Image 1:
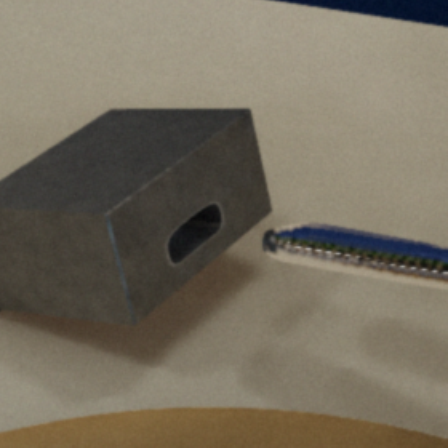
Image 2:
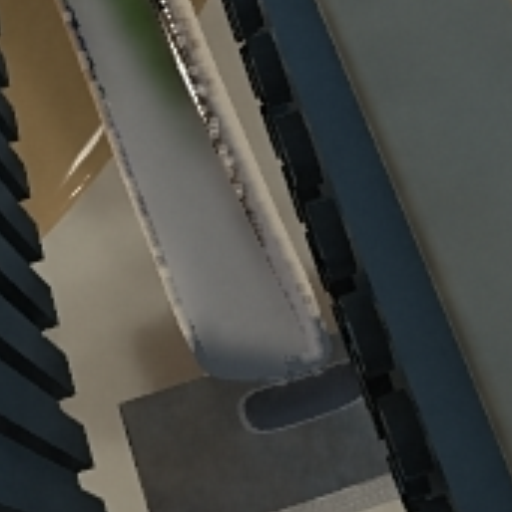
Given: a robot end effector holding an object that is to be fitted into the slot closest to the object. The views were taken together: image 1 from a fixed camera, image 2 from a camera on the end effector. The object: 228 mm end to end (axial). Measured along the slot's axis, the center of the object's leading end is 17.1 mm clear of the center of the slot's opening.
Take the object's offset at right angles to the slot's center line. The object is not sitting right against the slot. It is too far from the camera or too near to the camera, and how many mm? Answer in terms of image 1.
Too far from the camera, by 4 mm.

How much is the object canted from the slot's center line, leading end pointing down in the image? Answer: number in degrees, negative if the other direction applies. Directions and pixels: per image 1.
-6

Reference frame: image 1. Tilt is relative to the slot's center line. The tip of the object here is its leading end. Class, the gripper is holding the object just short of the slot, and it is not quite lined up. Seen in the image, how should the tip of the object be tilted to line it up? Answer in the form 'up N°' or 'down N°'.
down 6°

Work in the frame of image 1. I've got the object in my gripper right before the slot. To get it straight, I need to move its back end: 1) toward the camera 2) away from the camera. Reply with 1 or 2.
1

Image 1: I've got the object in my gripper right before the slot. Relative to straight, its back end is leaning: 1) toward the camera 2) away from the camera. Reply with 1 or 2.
2
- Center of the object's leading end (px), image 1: (271, 235)
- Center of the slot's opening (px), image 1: (195, 232)
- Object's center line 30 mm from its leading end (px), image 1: (402, 260)
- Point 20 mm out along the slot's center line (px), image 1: (272, 237)
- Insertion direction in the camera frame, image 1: [-0.75, -0.05, 0.67]
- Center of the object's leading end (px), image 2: (272, 370)
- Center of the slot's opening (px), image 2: (305, 397)
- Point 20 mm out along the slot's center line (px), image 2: (296, 368)
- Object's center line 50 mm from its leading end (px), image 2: (201, 201)
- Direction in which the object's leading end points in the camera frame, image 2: [0.09, 0.55, 0.83]
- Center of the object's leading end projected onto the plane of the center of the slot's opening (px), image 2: (281, 395)
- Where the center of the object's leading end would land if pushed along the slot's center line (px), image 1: (205, 231)
